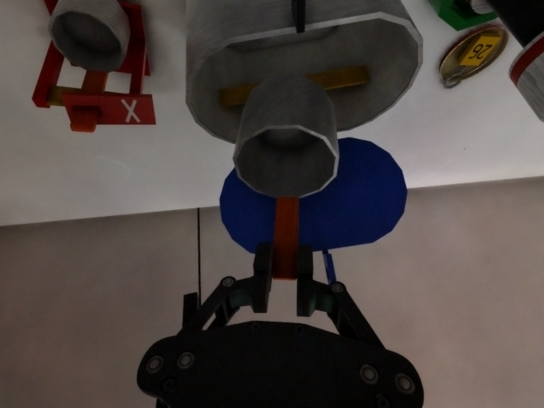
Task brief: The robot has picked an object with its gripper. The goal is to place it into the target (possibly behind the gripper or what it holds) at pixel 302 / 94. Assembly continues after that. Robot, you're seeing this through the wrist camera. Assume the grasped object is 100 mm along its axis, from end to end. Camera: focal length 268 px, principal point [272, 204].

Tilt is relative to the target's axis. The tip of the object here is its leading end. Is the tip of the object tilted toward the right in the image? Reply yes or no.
yes
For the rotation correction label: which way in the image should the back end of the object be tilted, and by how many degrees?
Right, 8°
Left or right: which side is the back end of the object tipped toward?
Left
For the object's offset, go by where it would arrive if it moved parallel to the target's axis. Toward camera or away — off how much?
5 mm away from the camera.
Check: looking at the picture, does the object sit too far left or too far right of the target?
Too far left
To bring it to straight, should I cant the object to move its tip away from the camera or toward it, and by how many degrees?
Tip toward the camera, 13°
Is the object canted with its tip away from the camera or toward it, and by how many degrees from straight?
Tip away from the camera, 13°
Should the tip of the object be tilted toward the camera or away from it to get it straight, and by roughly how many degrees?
Toward the camera, 13°
